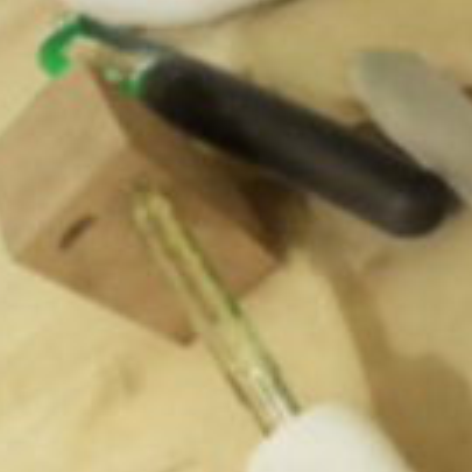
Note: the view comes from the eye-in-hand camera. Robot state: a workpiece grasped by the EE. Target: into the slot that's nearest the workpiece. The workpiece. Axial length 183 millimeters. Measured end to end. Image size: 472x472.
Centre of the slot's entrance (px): (74, 231)
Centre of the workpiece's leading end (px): (127, 185)
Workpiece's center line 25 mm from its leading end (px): (178, 263)
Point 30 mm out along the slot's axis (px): (113, 317)
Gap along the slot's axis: 0.0035 m
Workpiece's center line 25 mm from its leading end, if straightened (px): (165, 255)
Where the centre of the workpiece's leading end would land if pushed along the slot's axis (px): (123, 177)

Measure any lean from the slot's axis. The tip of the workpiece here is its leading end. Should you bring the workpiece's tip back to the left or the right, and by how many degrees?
The right, 4°

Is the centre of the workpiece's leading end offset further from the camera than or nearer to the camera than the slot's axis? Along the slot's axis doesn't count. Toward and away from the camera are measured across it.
Nearer

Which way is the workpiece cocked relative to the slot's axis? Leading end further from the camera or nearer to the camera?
Nearer

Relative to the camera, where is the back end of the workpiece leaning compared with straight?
Away from the camera
